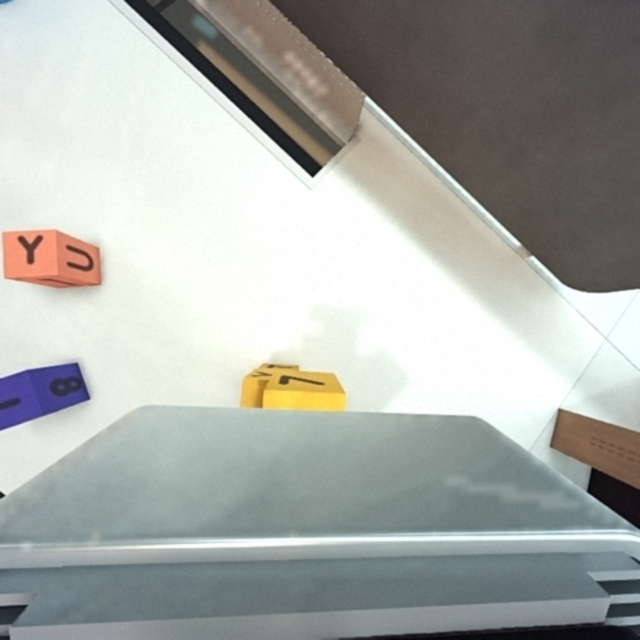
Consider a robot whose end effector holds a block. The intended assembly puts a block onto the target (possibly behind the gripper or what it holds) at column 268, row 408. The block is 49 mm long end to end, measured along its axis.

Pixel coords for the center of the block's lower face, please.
(302, 400)

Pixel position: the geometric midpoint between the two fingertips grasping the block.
(303, 408)

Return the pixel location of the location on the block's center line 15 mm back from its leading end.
(302, 408)

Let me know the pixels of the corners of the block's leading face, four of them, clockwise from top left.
(275, 369), (334, 372), (329, 431), (270, 429)

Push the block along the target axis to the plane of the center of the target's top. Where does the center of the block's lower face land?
(302, 394)

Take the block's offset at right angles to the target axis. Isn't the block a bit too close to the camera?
Yes

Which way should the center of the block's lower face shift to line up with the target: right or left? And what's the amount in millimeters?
left, 28 mm

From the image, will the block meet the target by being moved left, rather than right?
Yes

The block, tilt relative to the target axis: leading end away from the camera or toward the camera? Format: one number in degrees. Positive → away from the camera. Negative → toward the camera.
-3.2

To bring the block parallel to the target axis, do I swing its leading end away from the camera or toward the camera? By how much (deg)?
away, 3.2 degrees

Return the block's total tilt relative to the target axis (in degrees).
3.2 degrees
